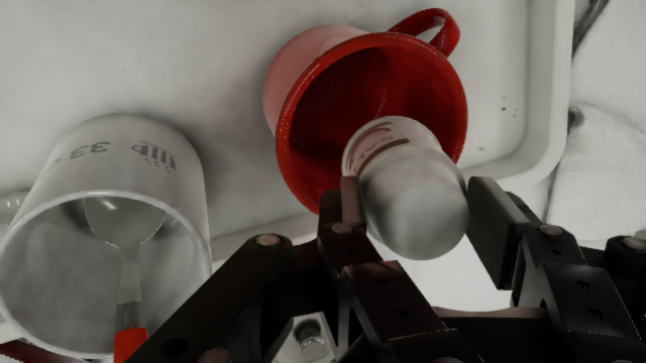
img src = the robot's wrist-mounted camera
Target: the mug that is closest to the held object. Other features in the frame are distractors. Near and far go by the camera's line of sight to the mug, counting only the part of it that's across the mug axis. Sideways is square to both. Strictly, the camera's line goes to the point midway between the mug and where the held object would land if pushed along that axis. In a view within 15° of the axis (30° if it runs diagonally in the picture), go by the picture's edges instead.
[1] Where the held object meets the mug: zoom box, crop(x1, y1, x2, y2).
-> crop(260, 0, 600, 340)
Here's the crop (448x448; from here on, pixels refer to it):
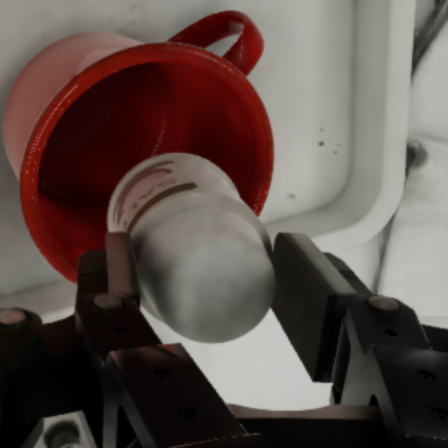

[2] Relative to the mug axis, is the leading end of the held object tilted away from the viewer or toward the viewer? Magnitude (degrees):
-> away, 17°

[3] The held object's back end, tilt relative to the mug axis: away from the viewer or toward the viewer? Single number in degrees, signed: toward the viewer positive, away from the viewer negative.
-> 17

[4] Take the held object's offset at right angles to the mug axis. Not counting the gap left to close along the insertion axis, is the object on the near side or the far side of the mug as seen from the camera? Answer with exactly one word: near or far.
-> far

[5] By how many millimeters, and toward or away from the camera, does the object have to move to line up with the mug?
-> 10.5 mm toward the camera.

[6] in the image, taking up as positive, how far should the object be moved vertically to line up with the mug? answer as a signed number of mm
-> +4.4 mm

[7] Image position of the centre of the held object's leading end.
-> [174, 219]

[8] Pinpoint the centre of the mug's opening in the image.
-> [154, 183]

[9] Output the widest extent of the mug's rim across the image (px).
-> 245 px

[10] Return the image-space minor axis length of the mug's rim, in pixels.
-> 211 px

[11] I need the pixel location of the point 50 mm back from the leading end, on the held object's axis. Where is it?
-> [201, 265]

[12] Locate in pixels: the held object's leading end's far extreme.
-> [220, 263]

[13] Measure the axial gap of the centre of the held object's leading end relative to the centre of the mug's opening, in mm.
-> 7.7 mm

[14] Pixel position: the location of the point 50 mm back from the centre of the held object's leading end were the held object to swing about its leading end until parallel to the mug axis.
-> [247, 288]

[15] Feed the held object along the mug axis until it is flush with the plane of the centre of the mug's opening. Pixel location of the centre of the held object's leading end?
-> [165, 210]
